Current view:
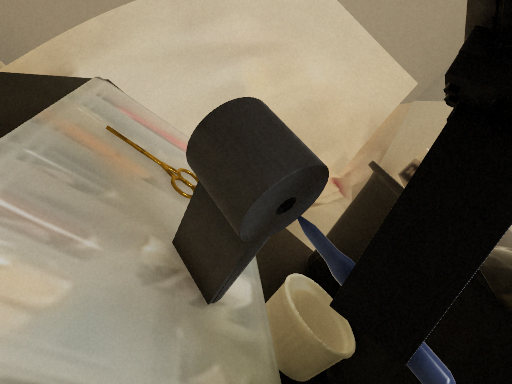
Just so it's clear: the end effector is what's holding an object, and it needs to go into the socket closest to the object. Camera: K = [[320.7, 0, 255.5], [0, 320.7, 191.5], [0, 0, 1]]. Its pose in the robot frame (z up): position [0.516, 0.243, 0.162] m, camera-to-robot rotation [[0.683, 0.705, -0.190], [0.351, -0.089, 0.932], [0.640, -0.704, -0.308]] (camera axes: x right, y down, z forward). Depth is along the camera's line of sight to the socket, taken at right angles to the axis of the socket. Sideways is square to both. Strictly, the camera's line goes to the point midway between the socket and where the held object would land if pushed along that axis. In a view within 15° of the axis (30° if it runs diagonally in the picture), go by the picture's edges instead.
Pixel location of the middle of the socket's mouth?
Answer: x=286, y=206

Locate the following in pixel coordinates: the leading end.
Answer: x=298, y=217

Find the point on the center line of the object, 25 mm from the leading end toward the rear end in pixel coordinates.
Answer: x=338, y=263

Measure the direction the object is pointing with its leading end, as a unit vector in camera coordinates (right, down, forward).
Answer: [-0.58, -0.71, 0.41]

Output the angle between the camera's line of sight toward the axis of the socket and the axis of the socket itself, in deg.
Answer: 69

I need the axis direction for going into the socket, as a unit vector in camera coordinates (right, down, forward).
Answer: [-0.56, -0.70, 0.44]

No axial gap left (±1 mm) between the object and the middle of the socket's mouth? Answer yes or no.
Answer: no

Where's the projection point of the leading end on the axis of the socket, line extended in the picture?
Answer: x=297, y=219

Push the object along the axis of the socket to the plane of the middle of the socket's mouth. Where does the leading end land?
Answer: x=287, y=203

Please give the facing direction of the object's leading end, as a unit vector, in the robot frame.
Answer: [-0.97, 0.25, 0.00]

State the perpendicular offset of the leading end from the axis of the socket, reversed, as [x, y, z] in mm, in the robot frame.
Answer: [0.2, 0.6, -1.5]

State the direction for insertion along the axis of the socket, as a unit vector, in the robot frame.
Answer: [-0.96, 0.28, 0.00]

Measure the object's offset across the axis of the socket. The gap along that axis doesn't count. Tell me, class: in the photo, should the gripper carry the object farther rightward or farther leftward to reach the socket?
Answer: It should carry it farther leftward.

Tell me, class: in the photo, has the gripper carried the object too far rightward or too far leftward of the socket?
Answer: It has carried it too far rightward.

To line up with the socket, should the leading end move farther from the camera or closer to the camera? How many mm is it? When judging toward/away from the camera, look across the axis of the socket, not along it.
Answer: 1 mm farther

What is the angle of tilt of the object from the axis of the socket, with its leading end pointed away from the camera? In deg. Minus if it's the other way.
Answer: -2

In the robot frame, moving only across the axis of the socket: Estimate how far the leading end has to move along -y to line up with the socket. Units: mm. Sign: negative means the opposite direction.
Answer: -1

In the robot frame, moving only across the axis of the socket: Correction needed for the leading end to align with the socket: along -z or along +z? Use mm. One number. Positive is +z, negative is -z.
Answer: -1
